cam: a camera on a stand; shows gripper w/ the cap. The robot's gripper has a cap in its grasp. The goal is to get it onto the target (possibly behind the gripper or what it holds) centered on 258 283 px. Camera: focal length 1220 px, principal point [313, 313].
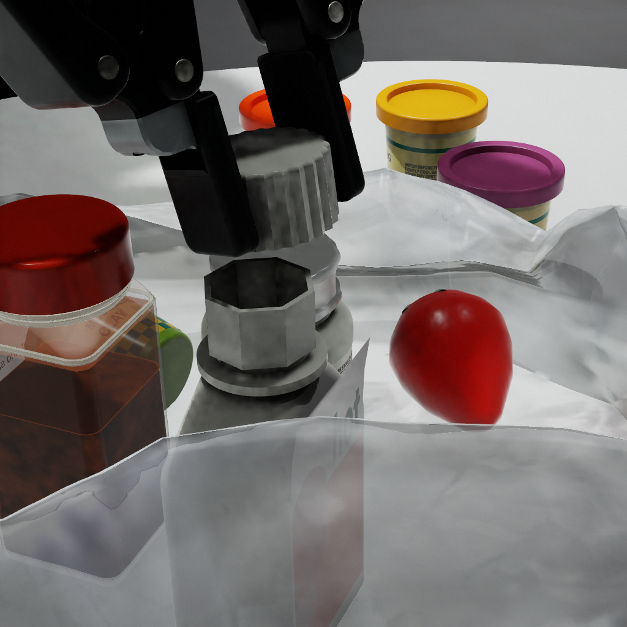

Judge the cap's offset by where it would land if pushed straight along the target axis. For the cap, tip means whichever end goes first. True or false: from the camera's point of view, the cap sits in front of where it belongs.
False
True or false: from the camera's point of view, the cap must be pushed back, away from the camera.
False
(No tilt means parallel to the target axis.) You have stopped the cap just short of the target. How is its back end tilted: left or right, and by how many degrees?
Left, 6°
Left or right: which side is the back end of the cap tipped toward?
Left
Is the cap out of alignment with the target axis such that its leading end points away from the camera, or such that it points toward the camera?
toward
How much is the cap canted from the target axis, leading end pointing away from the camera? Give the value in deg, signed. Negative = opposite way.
-3
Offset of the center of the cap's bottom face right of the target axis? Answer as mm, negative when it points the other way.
3.9
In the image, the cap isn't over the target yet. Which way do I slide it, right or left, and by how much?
Left, 3.9 mm
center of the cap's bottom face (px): [272, 222]
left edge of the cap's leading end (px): [205, 231]
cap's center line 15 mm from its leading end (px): [263, 165]
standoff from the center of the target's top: 8.4 mm
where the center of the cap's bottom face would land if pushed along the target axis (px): [273, 252]
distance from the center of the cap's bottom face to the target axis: 16.0 mm
